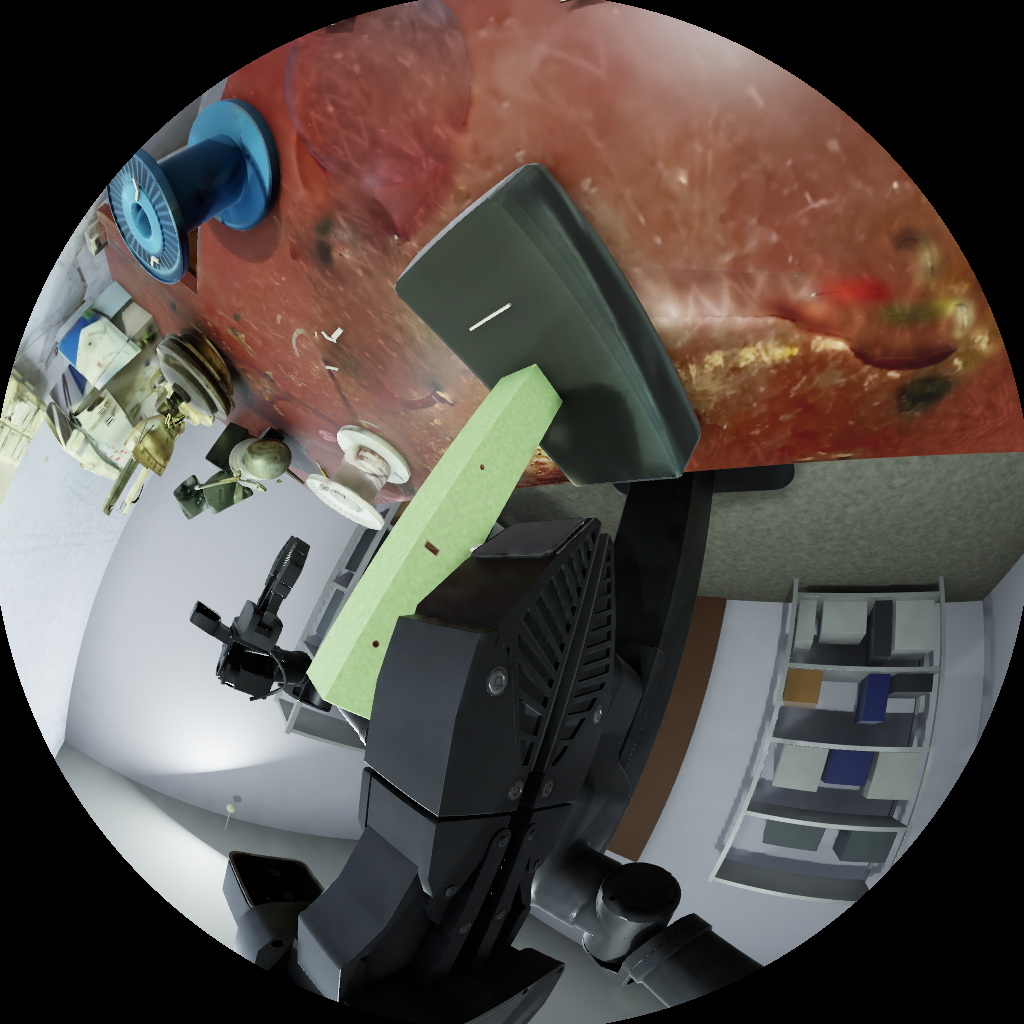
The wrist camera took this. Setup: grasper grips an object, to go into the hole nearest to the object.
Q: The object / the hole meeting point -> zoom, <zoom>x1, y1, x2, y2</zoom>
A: <zoom>390, 510, 490, 610</zoom>
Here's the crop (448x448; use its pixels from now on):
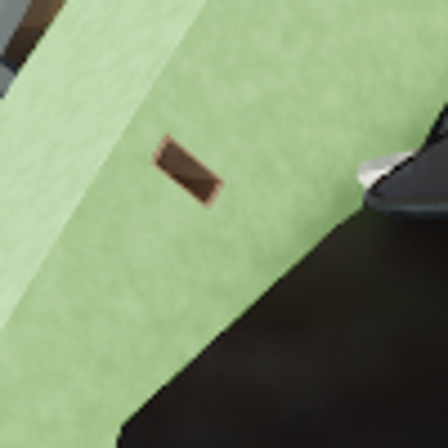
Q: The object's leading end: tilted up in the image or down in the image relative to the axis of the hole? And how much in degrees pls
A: Unclear from this view: somewhere between 10° up and 24° down. A closer look or another angle would help.
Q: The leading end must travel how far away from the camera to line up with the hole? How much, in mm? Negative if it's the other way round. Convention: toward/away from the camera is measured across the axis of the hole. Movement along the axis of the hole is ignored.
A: -0.5
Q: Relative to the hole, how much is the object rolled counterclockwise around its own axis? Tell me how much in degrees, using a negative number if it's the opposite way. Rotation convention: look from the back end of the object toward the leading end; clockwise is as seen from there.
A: -7
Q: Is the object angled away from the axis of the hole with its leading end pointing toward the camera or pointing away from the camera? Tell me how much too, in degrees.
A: Unclear from this view: somewhere between 30° toward and 4° away. I'd look again from closer, or from another side.
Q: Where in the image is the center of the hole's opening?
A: [187, 172]
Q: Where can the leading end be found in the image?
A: [379, 191]
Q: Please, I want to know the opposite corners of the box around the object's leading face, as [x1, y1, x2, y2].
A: [355, 161, 402, 221]
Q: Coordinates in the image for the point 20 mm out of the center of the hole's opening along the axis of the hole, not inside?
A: [316, 183]
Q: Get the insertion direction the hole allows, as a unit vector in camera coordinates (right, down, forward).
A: [-0.69, 0.03, 0.72]
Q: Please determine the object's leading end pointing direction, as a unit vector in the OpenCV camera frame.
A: [-0.82, 0.22, 0.53]
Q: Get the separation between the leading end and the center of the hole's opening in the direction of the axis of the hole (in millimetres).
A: 27.4 mm
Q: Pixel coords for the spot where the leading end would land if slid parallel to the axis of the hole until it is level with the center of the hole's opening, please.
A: [192, 174]
